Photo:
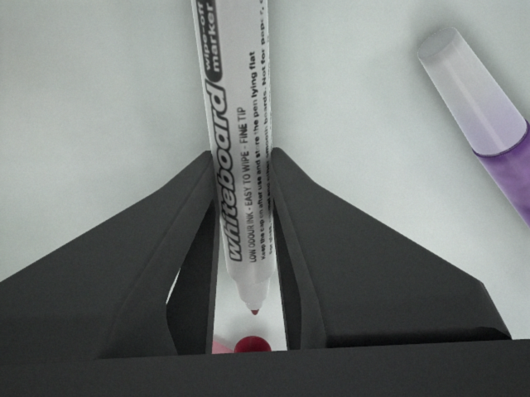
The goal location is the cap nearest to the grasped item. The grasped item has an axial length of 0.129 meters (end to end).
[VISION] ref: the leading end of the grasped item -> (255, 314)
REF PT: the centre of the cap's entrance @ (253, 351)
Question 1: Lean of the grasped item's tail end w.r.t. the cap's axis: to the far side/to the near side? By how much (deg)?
near side, 1°
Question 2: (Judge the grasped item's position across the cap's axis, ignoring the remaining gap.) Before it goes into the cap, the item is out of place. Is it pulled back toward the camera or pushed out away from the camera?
Pulled back
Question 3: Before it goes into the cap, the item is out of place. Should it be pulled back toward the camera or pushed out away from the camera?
Pushed out
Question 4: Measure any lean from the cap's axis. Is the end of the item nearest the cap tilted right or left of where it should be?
right
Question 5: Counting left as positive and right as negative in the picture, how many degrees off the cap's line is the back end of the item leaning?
6°
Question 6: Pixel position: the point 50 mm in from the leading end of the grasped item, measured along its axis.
(246, 207)
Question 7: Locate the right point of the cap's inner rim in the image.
(269, 352)
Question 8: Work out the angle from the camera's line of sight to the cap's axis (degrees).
35°
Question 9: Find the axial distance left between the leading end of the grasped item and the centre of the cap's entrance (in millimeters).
25.5 mm
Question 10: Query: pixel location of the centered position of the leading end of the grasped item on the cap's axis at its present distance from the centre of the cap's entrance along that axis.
(256, 310)
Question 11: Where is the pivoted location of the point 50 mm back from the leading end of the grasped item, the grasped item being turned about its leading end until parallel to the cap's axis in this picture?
(263, 205)
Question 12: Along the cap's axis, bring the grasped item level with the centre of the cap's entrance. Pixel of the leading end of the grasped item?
(252, 355)
